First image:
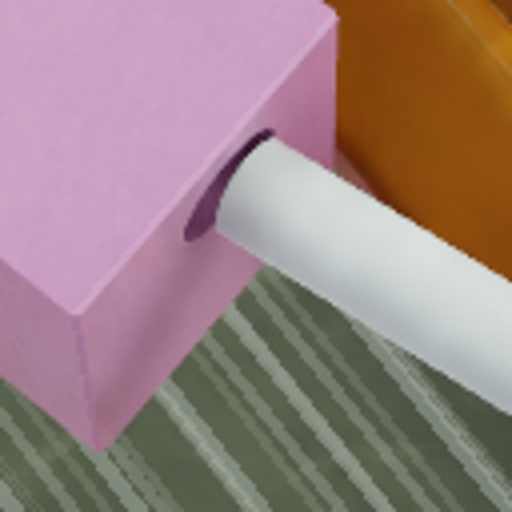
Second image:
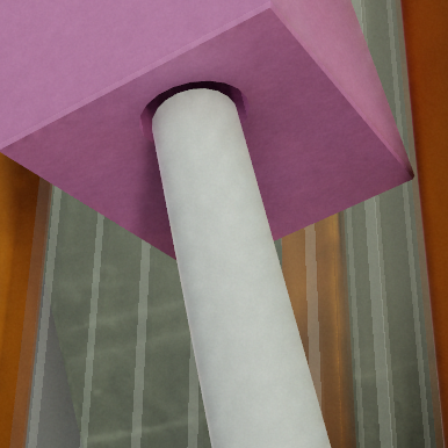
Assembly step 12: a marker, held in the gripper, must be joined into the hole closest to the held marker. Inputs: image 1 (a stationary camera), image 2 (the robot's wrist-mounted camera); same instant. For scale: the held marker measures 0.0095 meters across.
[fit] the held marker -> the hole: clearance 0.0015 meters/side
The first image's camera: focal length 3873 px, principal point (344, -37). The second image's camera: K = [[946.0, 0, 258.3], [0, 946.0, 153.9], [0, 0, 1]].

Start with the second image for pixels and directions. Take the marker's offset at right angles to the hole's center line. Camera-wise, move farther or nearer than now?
Farther
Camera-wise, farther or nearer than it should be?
Nearer
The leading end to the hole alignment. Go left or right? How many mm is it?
0.1 mm right
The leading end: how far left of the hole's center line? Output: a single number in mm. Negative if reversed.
+0.1
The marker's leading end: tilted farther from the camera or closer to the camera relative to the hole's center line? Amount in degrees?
9 degrees farther
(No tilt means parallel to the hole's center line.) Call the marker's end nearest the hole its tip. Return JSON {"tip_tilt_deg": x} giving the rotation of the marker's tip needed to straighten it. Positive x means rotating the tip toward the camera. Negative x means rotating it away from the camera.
{"tip_tilt_deg": 9}
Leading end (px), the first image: (248, 186)
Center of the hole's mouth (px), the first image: (229, 184)
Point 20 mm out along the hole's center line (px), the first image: (406, 324)
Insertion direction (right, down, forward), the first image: [-0.78, -0.59, 0.23]
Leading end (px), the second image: (195, 120)
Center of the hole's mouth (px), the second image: (194, 116)
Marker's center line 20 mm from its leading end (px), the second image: (228, 264)
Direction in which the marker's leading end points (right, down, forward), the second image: [-0.21, -0.71, 0.67]
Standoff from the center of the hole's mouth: 1.7 mm
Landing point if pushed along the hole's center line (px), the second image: (192, 108)
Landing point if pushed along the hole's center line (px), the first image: (233, 174)
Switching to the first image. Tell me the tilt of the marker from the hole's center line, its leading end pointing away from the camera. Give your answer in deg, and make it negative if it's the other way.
+7
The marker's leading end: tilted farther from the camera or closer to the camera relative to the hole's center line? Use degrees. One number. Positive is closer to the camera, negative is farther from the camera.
-7
